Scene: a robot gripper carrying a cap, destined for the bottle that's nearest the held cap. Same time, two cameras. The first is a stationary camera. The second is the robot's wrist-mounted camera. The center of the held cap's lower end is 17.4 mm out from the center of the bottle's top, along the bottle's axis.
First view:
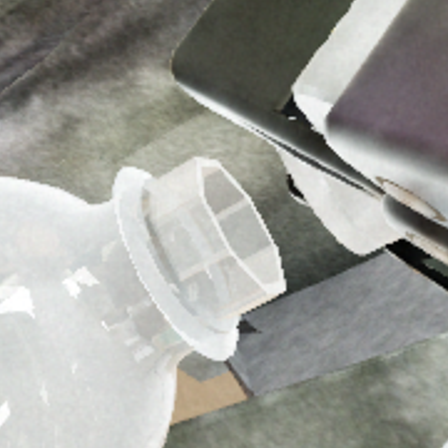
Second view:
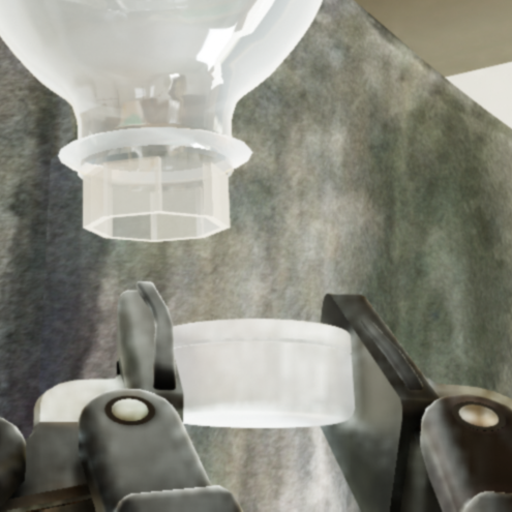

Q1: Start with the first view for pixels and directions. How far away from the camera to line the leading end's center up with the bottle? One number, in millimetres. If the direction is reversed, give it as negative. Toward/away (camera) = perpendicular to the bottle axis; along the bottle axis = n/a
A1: 13.9
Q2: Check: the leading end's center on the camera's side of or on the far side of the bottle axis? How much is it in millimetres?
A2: 13.9 mm to the camera's side
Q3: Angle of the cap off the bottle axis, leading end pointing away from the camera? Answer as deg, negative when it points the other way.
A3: 1
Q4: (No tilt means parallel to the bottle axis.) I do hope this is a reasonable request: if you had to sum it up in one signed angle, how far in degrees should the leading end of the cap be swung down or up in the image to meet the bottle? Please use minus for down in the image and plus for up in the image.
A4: -3°
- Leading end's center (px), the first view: (308, 151)
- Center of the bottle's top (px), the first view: (240, 222)
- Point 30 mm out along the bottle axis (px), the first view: (421, 122)
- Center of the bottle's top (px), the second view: (156, 227)
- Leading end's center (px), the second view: (252, 335)
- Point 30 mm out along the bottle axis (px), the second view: (160, 424)
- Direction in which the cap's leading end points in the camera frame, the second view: [0.02, -0.93, 0.37]
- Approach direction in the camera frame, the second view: [0.00, -0.95, 0.32]
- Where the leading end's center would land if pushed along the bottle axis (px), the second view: (246, 222)
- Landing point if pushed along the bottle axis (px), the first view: (199, 212)
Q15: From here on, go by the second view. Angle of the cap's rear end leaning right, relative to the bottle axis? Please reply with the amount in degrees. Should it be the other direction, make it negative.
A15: -1
